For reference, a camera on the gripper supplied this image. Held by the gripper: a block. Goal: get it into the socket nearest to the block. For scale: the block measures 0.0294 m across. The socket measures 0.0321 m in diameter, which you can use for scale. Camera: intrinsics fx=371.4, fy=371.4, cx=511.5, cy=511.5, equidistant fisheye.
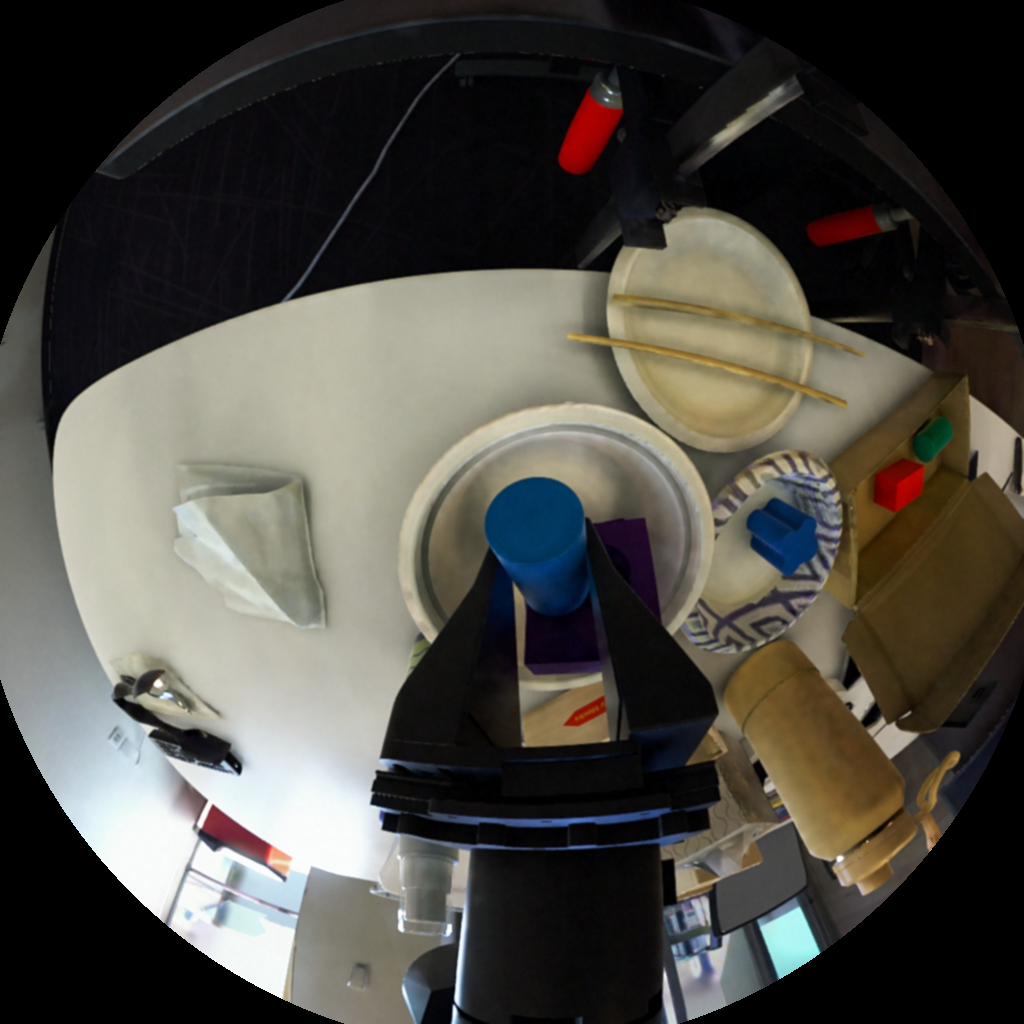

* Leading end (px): x=555, y=583
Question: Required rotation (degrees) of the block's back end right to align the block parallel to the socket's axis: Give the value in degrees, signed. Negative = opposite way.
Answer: -1.0
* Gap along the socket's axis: 3.4 mm
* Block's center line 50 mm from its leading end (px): x=537, y=531
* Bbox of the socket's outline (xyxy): [559, 542, 631, 607]
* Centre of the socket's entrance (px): x=595, y=573
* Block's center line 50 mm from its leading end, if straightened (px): x=531, y=515
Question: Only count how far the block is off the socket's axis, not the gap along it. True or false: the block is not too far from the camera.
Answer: True
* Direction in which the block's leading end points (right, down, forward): [0.21, 0.49, 0.84]
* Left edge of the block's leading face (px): x=522, y=591
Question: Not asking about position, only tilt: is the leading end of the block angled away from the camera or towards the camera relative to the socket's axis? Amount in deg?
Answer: Away, 7.4°
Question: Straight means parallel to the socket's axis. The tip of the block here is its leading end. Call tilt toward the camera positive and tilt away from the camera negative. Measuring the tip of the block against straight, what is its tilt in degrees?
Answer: -7.4°
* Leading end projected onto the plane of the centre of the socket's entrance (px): x=556, y=586
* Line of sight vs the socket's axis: 27.1°
